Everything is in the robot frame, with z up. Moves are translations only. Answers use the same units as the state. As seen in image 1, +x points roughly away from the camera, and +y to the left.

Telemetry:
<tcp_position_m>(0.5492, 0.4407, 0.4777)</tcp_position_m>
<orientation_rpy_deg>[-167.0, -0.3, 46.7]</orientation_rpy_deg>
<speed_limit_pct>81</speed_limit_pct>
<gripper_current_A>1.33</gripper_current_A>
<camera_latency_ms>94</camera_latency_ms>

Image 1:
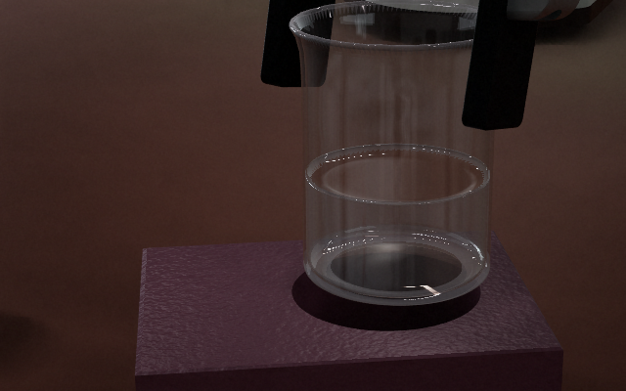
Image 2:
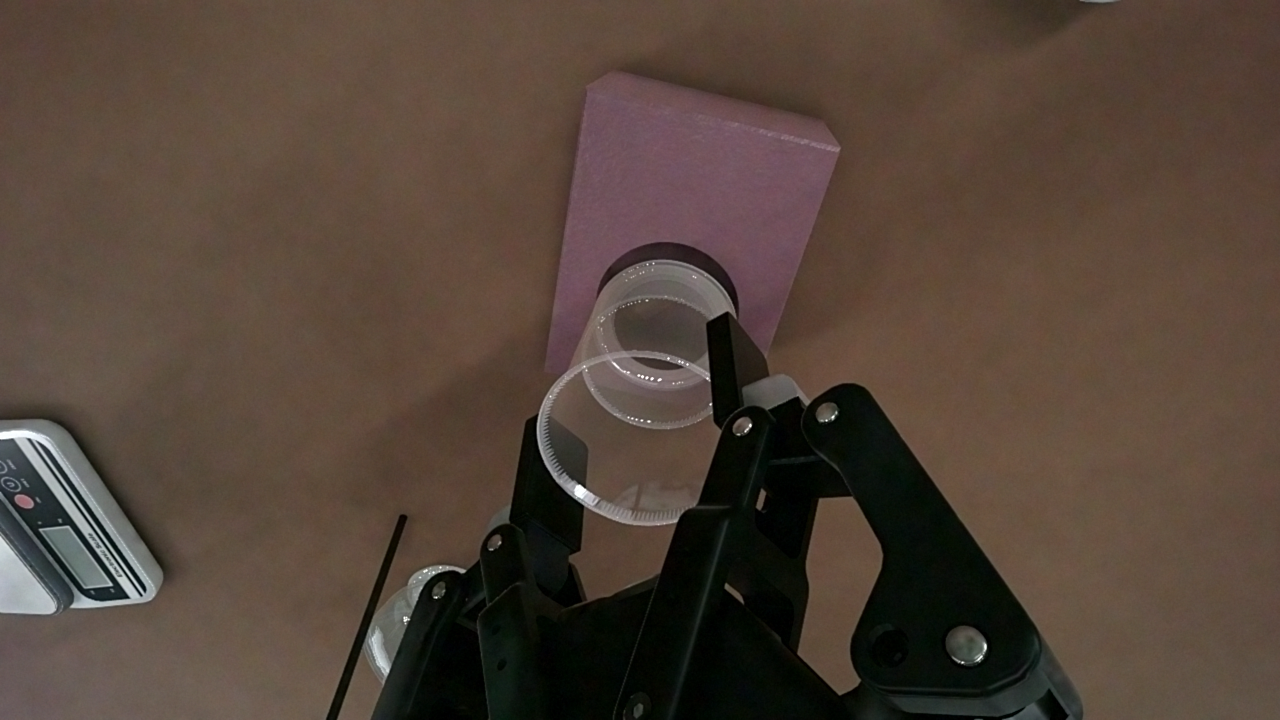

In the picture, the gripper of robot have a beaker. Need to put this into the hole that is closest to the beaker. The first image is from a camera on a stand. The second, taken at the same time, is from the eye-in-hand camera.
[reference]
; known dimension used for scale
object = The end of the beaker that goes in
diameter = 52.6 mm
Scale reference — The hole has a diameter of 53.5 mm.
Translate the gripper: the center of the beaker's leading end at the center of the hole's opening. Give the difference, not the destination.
(-0.0006, 0.0030, -0.0052)
